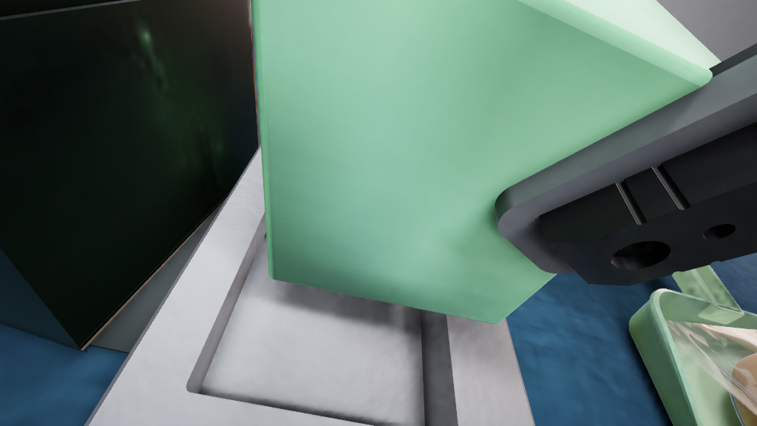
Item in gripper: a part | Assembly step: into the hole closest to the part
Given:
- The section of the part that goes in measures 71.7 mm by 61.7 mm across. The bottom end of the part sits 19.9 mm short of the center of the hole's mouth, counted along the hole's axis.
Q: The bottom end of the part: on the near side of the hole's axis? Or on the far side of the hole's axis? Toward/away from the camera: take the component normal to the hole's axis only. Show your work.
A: Leading end at x=392, y=205, hole at x=349, y=283
Gap along the axis ≈ 19.9 mm
Pushed straight in, it lands at x=373, y=245
Its miss has a component of 44.3 px to the far side
Scale that way ≈ 2.22 px/mm
Offset = 44.3 / 2.22 = 20.0 mm
=> far side
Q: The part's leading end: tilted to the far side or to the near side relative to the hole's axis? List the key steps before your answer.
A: If it were straight, the part would be seen about 53° from end-on
It's seen about 46° from end-on
Its upper end leans 53 - 46 = 7° to the near side, so its leading end points to the far side
=> far side
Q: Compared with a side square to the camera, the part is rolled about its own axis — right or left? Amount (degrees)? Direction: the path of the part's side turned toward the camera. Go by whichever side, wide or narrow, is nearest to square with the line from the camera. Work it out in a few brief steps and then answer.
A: Across its leading end, its midline runs from x=300, y=185 to x=480, y=225
Square to the camera, that would run from x=306, y=173 to x=481, y=238
So it's rolled about 11° right
=> right, 11°
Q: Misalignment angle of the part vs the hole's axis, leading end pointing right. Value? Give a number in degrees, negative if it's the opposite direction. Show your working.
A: Leading end at x=392, y=205
50 mm back along its center line: x=451, y=49
If it were straight, that would be at x=469, y=49
The difference has a component of 15.9 px left
At about 4.47 px/mm, that's 15.9 / 4.47 = 3.6 mm
Its upper end leans asin(3.6 / 50) = 4° that way, so its leading end points right
=> 4
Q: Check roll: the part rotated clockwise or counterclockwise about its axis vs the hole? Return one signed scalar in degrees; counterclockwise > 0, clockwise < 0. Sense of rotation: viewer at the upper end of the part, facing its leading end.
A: -1
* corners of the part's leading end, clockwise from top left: x=322, y=125, x=469, y=160, x=498, y=326, x=263, y=282
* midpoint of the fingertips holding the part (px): x=496, y=120
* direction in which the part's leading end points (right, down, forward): [-0.22, 0.66, 0.71]
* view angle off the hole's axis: 38°
